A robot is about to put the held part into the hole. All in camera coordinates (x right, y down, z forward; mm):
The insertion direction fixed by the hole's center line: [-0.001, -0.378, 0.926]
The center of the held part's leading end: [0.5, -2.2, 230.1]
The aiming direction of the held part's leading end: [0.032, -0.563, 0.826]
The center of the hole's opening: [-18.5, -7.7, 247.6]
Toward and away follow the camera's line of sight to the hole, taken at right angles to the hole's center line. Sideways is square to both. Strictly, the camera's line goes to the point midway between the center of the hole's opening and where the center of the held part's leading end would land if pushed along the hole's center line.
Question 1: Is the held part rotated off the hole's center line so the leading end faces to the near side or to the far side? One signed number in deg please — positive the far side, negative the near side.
-12
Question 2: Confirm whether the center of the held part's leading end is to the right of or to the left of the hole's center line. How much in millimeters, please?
18.7 mm right
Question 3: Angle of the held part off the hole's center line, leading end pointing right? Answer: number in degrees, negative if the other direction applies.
1
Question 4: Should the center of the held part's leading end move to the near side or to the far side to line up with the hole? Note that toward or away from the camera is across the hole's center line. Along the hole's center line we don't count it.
far side
